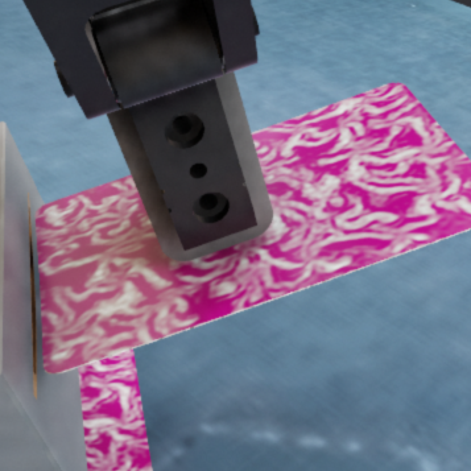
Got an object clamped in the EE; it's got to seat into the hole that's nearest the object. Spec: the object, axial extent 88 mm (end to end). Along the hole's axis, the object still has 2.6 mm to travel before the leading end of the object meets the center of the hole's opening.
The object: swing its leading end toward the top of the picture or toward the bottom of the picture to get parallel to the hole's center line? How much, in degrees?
1° up
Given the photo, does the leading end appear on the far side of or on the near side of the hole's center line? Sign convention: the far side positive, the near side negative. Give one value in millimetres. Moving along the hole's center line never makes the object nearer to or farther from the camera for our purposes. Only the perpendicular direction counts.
-7.0
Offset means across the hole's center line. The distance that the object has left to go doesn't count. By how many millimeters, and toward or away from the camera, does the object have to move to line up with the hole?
7.0 mm away from the camera.
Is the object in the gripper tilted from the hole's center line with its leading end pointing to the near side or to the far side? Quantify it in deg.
0°
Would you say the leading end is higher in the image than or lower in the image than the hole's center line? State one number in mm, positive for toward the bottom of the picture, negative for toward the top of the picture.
0.8
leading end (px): (39, 283)
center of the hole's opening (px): (32, 281)
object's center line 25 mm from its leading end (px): (160, 240)
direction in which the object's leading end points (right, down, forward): [-0.94, 0.34, -0.08]
